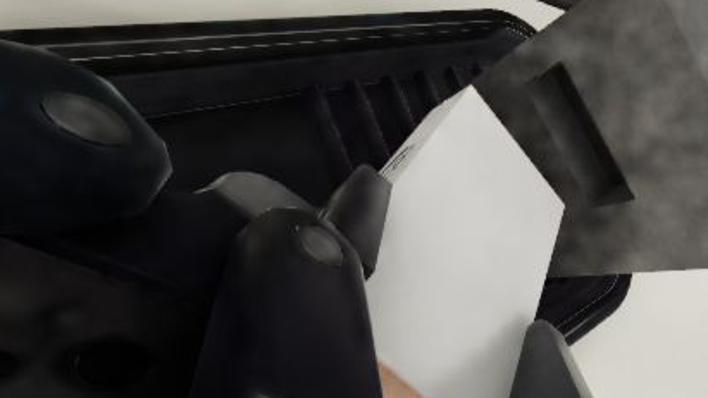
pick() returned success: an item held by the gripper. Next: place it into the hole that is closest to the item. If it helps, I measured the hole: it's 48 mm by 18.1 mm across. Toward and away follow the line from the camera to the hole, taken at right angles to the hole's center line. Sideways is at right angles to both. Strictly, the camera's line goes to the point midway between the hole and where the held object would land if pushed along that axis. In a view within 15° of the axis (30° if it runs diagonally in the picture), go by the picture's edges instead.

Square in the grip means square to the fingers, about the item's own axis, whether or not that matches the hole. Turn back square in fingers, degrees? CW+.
-6°
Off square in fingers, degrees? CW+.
+6°
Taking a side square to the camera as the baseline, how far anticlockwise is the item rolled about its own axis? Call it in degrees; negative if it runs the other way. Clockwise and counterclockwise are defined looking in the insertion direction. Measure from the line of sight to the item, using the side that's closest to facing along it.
-30
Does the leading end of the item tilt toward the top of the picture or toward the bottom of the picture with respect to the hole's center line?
Up
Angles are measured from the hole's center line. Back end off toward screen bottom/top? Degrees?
Toward screen bottom, 18°
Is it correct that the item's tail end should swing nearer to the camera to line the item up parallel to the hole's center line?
No
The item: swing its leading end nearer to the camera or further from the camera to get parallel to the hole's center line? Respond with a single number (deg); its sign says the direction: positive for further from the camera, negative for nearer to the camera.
-15
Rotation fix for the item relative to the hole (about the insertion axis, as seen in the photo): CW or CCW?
CCW
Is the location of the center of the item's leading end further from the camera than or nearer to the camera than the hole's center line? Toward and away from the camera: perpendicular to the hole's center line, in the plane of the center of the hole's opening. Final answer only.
Further
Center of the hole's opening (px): (577, 139)
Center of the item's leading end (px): (499, 158)
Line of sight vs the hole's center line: 42°
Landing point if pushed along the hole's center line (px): (548, 126)
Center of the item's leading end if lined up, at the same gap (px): (530, 175)
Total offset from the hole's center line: 11.5 mm
